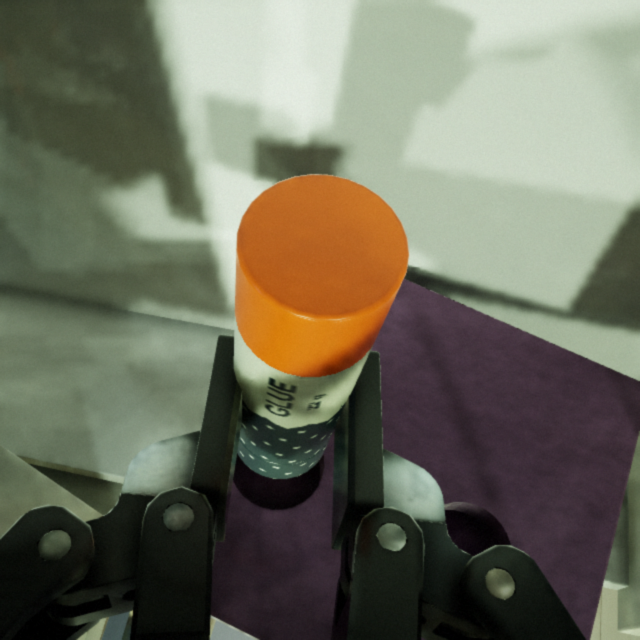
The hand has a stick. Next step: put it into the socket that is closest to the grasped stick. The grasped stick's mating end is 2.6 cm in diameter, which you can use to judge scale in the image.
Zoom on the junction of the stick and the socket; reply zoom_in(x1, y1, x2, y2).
zoom_in(120, 210, 460, 550)
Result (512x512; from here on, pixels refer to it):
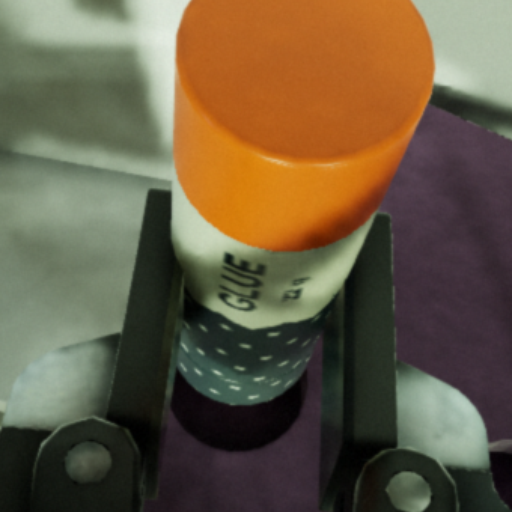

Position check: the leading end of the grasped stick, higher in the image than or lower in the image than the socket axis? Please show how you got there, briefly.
Leading end at (241, 334), socket at (237, 379)
Gap along the axis ≈ 17.3 mm
Pushed straight in, it lands at (237, 360)
Its miss has a component of 19.3 px up in the image
Scale that way ≈ 5.09 px/mm
Offset = 19.3 / 5.09 = 3.8 mm
Answer: Higher

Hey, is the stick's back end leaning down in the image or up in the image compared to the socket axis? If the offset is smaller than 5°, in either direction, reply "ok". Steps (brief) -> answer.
Leading end at (241, 334)
50 mm back along its center line: (262, 223)
If it were straight, that would be at (258, 227)
The difference has a component of 4.3 px up in the image
At about 6.77 px/mm, that's 4.3 / 6.77 = 0.6 mm
Its back end leans asin(0.6 / 50) = 1° that way, so its leading end points down in the image
Answer: ok

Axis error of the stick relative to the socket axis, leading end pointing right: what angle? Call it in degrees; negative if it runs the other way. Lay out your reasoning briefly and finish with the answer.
Leading end at (241, 334)
50 mm back along its center line: (262, 223)
If it were straight, that would be at (258, 227)
The difference has a component of 4.1 px right
At about 7.32 px/mm, that's 4.1 / 7.32 = 0.6 mm
Its back end leans asin(0.6 / 50) = 1° that way, so its leading end points left
Answer: -1
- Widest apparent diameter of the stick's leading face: 145 px
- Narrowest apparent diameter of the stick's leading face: 139 px
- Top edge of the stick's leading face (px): (243, 266)
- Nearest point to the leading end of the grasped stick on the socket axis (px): (240, 355)
